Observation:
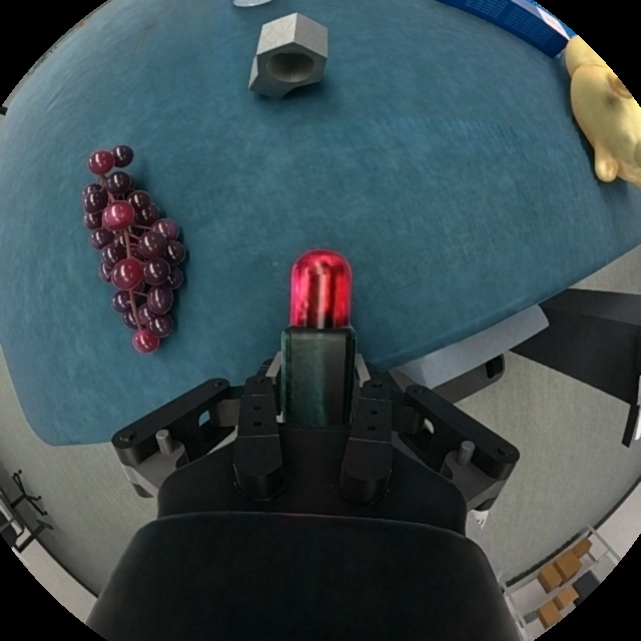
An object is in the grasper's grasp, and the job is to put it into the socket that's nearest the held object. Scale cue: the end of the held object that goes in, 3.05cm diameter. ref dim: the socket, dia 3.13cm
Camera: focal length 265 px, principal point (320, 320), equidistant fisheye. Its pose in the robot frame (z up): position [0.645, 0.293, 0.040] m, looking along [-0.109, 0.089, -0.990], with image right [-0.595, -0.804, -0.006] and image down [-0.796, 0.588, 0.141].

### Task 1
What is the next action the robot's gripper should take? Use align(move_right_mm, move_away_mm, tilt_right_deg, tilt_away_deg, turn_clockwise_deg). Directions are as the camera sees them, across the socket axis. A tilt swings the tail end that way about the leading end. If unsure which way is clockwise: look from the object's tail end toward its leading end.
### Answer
align(-21.3, -1.4, 1, 1, 0)

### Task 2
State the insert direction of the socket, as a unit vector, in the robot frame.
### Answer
[0.80, -0.60, 0.00]

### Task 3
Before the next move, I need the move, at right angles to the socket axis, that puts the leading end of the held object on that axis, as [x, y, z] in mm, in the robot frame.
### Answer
[12.7, 16.8, 3.1]

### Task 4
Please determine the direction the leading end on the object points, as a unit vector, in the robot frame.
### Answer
[0.78, -0.62, -0.02]
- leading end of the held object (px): (322, 250)
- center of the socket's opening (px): (290, 67)
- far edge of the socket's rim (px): (291, 82)
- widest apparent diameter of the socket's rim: 49 px
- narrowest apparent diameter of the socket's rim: 31 px
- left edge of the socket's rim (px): (266, 68)
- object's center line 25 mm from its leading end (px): (321, 298)
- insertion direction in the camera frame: [0.01, -0.99, -0.14]
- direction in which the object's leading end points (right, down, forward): [0.03, -0.99, -0.13]
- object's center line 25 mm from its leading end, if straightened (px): (322, 298)
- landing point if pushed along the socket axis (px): (324, 69)
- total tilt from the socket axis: 1.5 degrees
